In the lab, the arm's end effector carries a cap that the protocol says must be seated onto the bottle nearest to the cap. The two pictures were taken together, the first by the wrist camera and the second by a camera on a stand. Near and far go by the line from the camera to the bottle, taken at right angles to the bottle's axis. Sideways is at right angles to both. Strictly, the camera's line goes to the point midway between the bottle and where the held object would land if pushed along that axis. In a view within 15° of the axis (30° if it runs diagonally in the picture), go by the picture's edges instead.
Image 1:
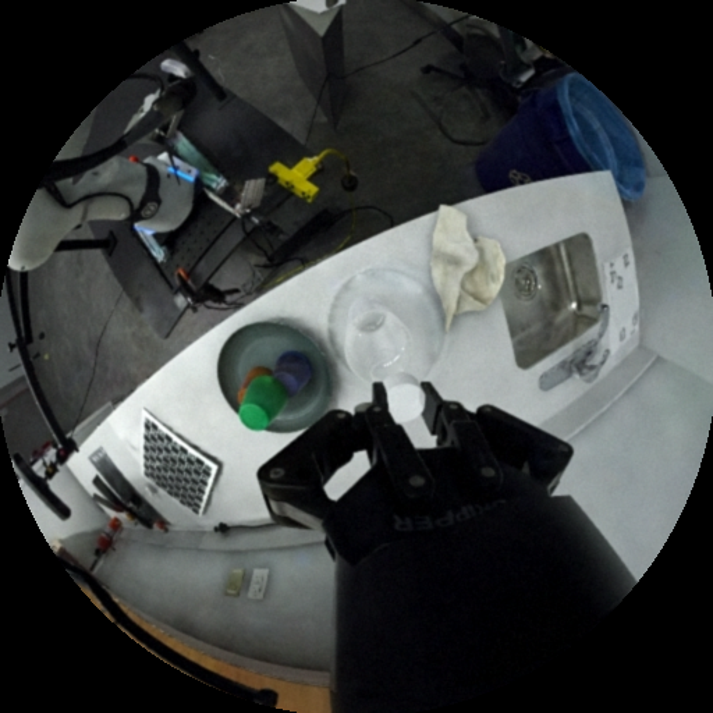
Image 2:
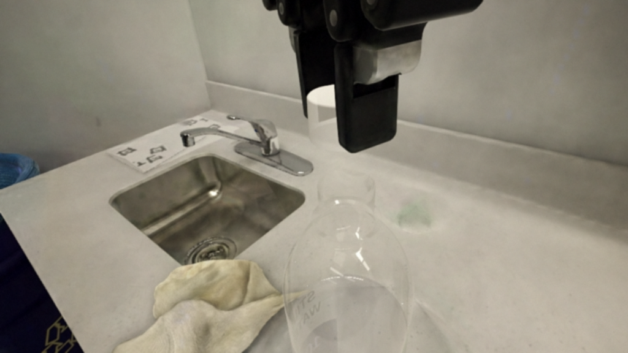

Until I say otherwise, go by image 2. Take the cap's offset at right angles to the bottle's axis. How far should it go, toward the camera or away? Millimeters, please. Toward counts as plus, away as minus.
+6.4 mm
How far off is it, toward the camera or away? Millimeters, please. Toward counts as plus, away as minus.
-6.4 mm
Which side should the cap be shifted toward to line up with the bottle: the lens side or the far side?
the lens side
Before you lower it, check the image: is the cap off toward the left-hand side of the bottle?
Yes
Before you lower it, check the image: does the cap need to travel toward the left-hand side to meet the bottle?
No
